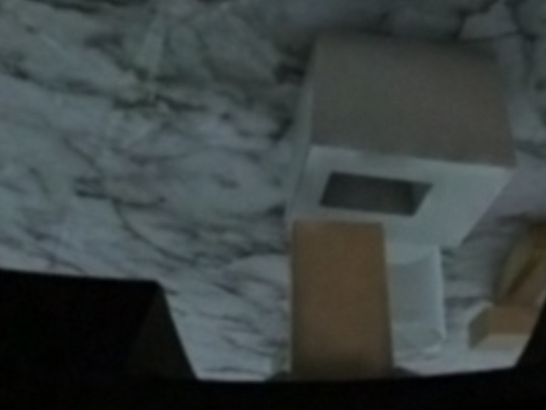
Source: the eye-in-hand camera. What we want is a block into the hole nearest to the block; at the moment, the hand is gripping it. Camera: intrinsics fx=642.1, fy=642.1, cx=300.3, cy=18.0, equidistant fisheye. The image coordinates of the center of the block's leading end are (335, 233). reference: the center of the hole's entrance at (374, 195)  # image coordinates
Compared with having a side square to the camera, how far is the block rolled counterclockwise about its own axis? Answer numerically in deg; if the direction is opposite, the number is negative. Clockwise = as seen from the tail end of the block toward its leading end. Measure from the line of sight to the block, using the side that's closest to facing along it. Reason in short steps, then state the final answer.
Across its leading end, its midline runs from (291, 231) to (379, 234)
Square to the camera, that would run from (291, 234) to (380, 231)
So it's rolled about 8° clockwise
Answer: -8

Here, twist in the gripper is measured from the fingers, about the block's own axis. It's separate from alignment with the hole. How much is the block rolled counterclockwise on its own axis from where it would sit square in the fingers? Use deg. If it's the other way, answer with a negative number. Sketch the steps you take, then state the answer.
Across its leading end, its midline runs from (291, 231) to (379, 234)
Square in the fingers, that would run from (291, 234) to (380, 232)
So it's rolled about 7° clockwise
Answer: -7

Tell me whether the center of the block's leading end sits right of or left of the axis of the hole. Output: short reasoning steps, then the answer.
Leading end at (335, 233), hole at (374, 195)
Gap along the axis ≈ 12.6 mm
Pushed straight in, it lands at (337, 195)
Its miss has a component of 37.6 px left
Scale that way ≈ 3.41 px/mm
Offset = 37.6 / 3.41 = 11.0 mm
Answer: left

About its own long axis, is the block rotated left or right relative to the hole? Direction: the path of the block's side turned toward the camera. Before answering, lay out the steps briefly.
Across its leading end, its midline runs from (291, 231) to (379, 234)
Matched to the hole, that would run from (292, 229) to (378, 236)
So it's rolled about 5° left
Answer: left

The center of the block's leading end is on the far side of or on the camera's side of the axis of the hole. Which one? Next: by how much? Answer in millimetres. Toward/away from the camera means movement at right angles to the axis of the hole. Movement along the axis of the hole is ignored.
far side, 0.4 mm

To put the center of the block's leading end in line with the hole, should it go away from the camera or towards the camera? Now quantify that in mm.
towards, 0.4 mm
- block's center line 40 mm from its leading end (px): (338, 366)
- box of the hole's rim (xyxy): [318, 171, 433, 216]
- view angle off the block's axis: 60°
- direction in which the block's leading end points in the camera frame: [0.01, -0.65, 0.76]
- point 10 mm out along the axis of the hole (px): (374, 225)
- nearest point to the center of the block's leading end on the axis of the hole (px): (374, 233)
